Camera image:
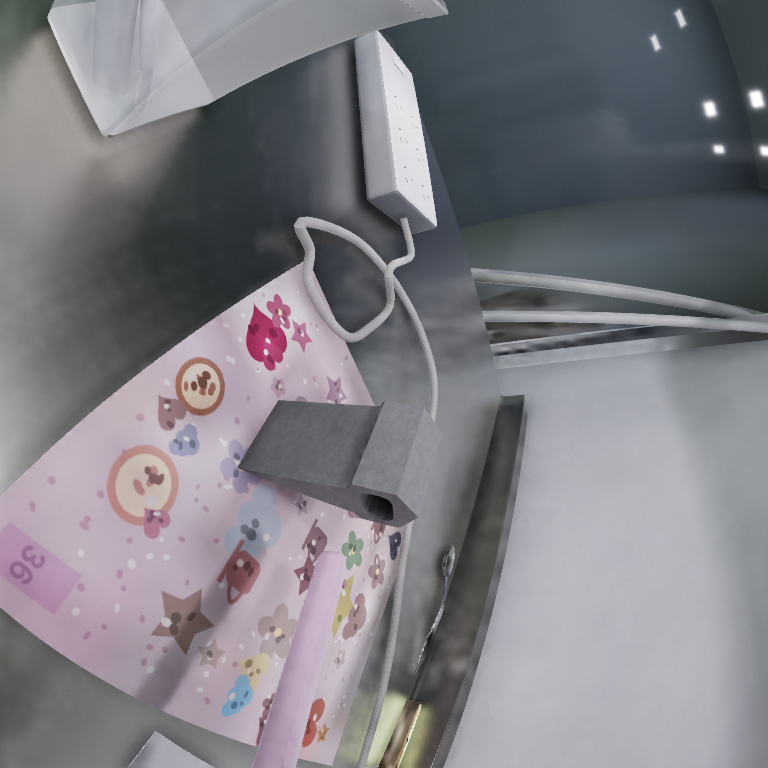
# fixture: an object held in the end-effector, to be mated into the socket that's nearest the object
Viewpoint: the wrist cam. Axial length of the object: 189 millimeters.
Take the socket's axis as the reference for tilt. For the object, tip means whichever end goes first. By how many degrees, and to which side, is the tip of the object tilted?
4.5° to the left

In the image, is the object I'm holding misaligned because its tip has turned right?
No

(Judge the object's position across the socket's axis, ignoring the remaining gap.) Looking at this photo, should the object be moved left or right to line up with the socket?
It should be moved right.

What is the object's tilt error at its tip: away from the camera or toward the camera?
The tip is off by 19.4° away from the camera.
